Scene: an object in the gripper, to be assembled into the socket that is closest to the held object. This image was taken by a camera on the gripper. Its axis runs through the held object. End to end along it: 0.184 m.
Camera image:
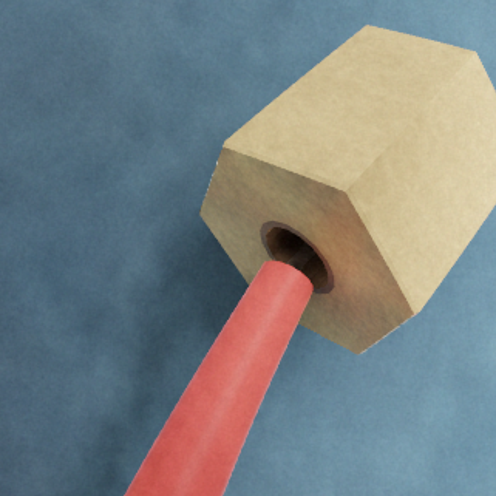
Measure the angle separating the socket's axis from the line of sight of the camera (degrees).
60

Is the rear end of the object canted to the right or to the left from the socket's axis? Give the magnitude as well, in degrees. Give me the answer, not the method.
14° right

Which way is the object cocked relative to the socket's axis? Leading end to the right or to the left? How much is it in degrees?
14° left

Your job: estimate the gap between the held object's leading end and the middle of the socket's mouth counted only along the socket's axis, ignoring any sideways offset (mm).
3

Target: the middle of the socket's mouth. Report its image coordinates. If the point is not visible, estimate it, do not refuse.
x=296, y=258

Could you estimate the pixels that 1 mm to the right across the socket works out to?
7.1

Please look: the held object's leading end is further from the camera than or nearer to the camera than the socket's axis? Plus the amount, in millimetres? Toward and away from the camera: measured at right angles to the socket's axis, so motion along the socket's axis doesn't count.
0 mm

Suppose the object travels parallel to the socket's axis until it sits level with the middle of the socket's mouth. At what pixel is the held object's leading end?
x=300, y=263

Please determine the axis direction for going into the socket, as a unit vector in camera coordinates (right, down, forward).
[0.65, -0.66, 0.38]

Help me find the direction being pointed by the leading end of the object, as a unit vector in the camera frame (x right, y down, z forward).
[0.46, -0.82, 0.34]

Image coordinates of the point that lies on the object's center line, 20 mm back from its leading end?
x=221, y=402

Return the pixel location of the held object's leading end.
x=287, y=277
